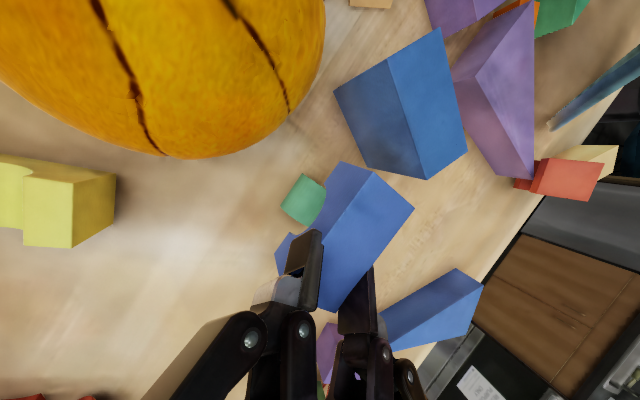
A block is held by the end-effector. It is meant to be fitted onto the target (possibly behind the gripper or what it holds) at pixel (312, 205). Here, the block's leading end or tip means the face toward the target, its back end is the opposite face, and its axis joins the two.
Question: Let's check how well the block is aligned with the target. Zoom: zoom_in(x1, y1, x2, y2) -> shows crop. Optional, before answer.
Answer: zoom_in(240, 130, 410, 300)
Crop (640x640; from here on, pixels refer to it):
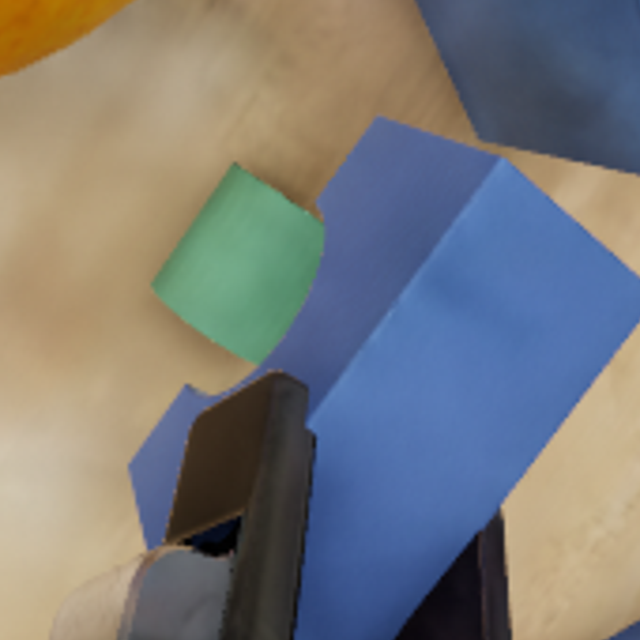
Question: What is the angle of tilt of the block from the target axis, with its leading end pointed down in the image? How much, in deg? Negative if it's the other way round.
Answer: -3
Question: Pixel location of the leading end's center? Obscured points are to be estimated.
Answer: (326, 340)
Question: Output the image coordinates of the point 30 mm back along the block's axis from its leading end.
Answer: (398, 422)
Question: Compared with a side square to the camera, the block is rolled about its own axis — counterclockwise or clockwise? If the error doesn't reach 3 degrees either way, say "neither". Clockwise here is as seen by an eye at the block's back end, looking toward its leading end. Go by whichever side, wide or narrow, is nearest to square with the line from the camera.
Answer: Counterclockwise
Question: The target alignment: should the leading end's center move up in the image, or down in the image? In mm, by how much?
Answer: 0 mm
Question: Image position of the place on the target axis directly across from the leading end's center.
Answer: (325, 339)
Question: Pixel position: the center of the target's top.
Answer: (273, 285)
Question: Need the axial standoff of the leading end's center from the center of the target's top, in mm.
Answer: 34 mm
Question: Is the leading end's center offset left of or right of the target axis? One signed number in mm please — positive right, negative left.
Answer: 0
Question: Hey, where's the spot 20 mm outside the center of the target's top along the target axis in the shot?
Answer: (301, 314)
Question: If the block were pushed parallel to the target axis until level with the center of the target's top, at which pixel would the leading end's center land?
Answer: (273, 286)
